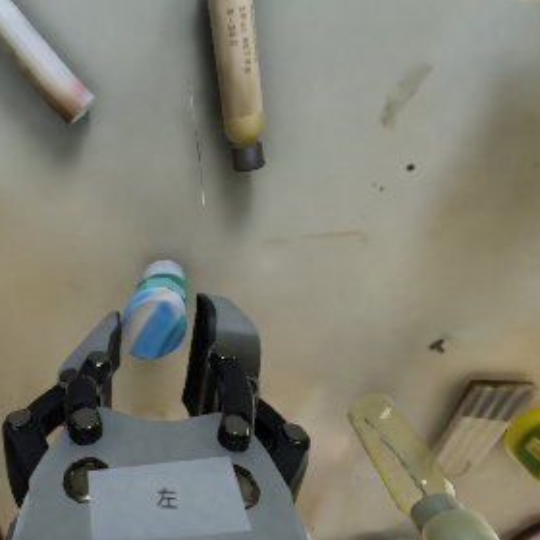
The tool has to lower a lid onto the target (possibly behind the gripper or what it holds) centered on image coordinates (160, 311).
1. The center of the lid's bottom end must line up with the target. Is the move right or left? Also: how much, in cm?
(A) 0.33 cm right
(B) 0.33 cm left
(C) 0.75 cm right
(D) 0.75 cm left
A
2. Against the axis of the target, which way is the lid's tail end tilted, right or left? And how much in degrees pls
right, 1°
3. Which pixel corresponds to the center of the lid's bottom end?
(153, 315)
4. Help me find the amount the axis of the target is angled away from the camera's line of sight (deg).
31°
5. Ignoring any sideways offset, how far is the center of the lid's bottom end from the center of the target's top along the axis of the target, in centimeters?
0.53 cm
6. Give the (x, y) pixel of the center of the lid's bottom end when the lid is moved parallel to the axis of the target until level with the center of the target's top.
(153, 310)
